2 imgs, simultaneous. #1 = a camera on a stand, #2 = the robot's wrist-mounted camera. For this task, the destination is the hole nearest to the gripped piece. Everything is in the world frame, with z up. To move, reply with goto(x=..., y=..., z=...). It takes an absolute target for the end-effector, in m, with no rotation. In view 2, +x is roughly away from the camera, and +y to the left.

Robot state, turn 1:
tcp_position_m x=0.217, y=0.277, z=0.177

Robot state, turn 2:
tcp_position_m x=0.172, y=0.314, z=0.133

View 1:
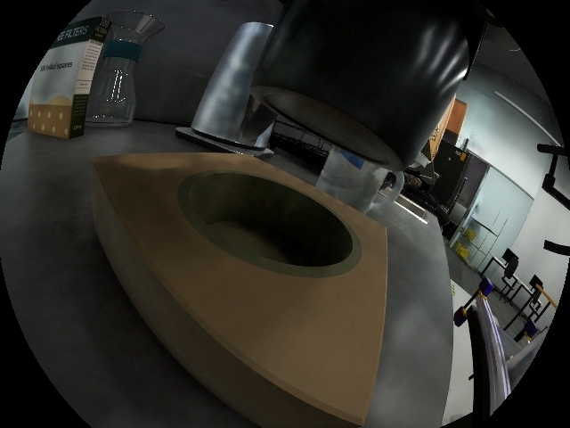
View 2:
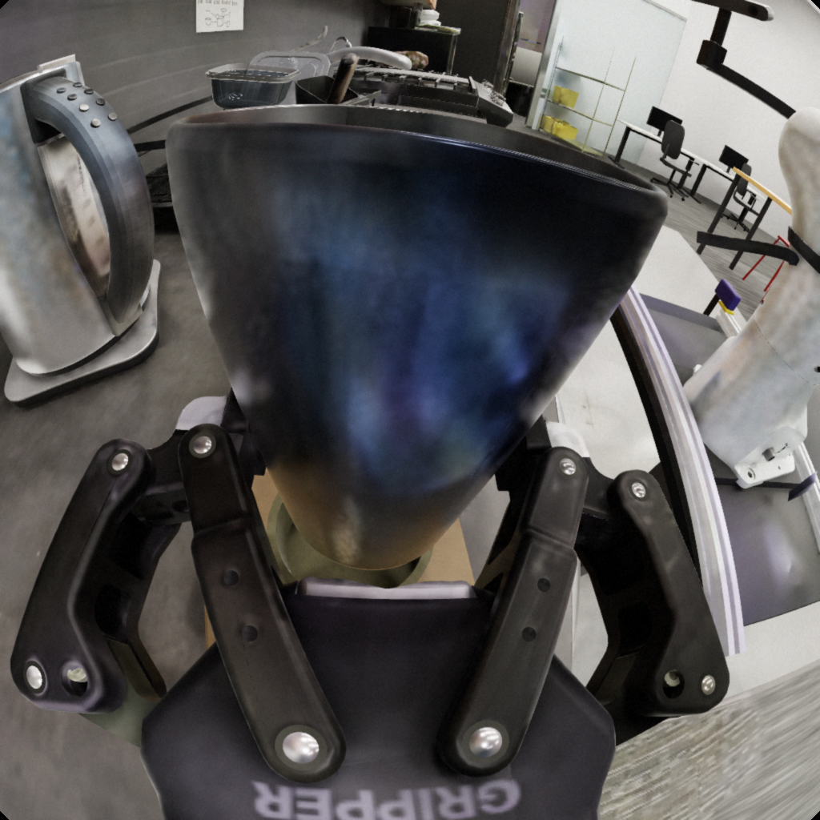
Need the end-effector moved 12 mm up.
goto(x=0.172, y=0.314, z=0.145)
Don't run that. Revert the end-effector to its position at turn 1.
goto(x=0.217, y=0.277, z=0.177)
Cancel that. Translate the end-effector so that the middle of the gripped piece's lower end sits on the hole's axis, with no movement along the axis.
goto(x=0.173, y=0.322, z=0.133)
